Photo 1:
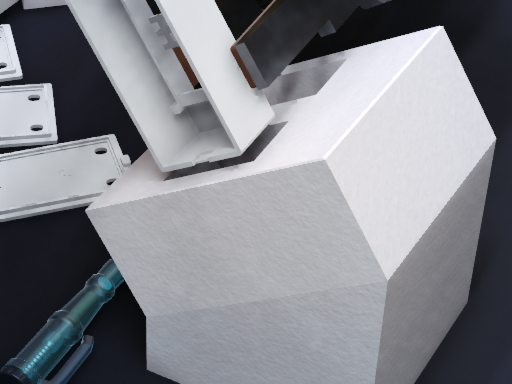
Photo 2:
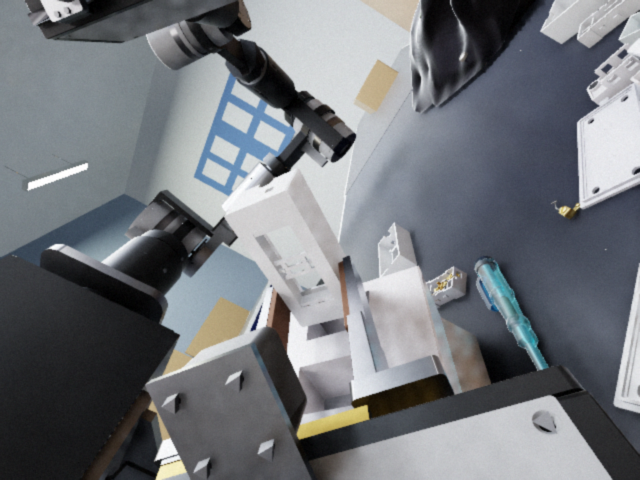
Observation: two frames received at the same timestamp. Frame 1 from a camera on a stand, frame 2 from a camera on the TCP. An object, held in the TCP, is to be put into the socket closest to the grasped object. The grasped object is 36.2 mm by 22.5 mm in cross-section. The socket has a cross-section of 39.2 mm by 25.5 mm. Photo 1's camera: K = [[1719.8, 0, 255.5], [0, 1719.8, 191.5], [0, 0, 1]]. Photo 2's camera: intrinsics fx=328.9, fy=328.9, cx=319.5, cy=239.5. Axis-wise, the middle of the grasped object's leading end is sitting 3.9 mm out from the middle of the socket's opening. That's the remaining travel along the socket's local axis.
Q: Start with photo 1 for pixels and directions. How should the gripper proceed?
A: Twist the object 2.2 deg counterclockwise, as seen from its rear end. Move the object 1 mm right and 4 mm away from the camera. Then push it straight in.
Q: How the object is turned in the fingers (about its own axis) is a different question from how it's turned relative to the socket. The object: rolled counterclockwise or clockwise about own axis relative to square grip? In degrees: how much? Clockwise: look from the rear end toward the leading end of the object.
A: 9.2 deg clockwise
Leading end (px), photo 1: [220, 145]
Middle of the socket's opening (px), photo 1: [227, 150]
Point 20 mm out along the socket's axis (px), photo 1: [198, 97]
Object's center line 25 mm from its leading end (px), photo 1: [183, 78]
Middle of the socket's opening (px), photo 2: [337, 315]
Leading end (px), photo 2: [331, 306]
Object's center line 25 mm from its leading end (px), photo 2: [311, 274]
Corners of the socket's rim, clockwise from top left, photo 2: [309, 308], [369, 290], [370, 323], [304, 341]
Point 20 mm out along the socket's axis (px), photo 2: [321, 290]
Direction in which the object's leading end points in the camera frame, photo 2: [0.44, 0.78, 0.45]
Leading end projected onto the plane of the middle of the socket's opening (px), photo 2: [334, 311]
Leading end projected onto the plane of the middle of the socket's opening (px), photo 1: [226, 156]
